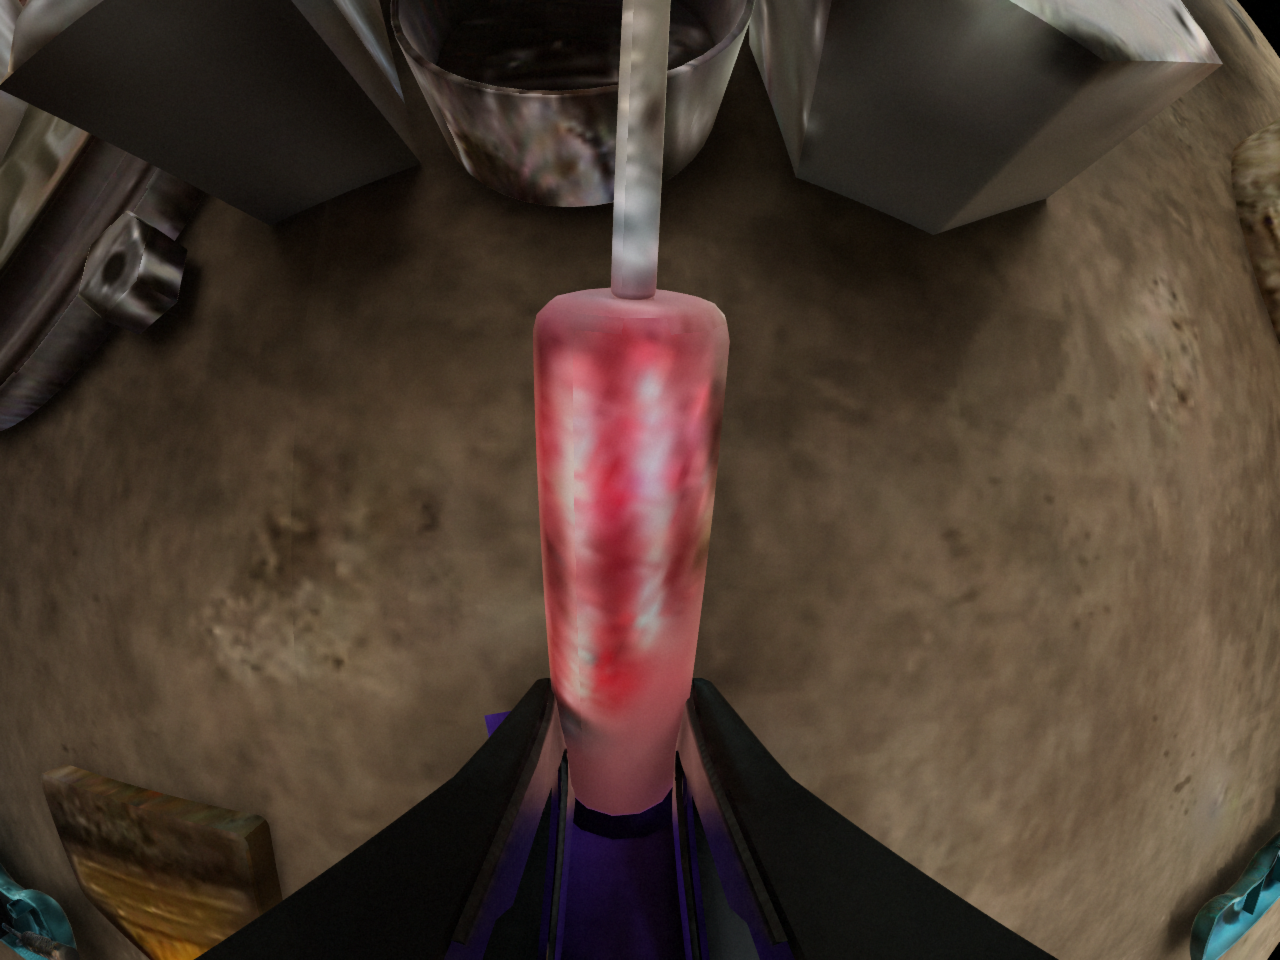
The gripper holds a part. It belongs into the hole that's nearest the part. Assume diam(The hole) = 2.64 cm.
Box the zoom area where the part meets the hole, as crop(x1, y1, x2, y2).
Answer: crop(280, 350, 880, 950)
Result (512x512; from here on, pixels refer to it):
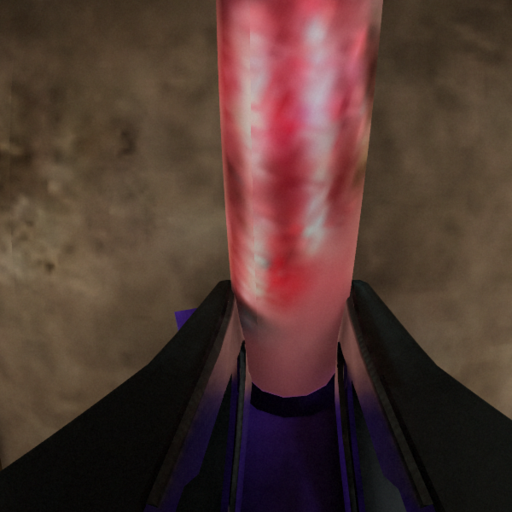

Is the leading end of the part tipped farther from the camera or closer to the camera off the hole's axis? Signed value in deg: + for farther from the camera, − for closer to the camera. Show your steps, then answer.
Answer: Leading end at (289, 361)
50 mm back along its center line: (294, 174)
If it were straight, that would be at (300, 172)
The difference has a component of 2.4 px closer to the camera
At about 3.53 px/mm, that's 2.4 / 3.53 = 0.7 mm
Its back end leans asin(0.7 / 50) = 1° that way, so its leading end points farther from the camera
Answer: +1

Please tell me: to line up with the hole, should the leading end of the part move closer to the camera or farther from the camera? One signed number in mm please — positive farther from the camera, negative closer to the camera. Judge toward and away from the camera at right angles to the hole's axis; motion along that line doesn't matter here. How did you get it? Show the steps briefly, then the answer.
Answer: Leading end at (289, 361), hole at (290, 367)
Gap along the axis ≈ 2.2 mm
Pushed straight in, it lands at (289, 367)
Its miss has a component of 0.5 px farther from the camera
Scale that way ≈ 3.58 px/mm
Offset = 0.5 / 3.58 = 0.1 mm
Answer: -0.1

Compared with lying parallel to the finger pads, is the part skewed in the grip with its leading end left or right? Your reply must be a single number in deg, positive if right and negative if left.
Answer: -2

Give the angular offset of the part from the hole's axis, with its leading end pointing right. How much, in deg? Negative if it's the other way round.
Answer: +1

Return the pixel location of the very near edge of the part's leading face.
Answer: (287, 400)

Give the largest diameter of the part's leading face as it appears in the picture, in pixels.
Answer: 93

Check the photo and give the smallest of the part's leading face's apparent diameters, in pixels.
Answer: 73

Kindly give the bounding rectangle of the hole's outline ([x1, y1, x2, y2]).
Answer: [231, 324, 349, 416]

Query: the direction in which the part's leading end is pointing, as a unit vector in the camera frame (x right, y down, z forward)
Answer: [-0.04, 0.89, 0.46]

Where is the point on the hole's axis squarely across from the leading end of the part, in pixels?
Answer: (291, 362)
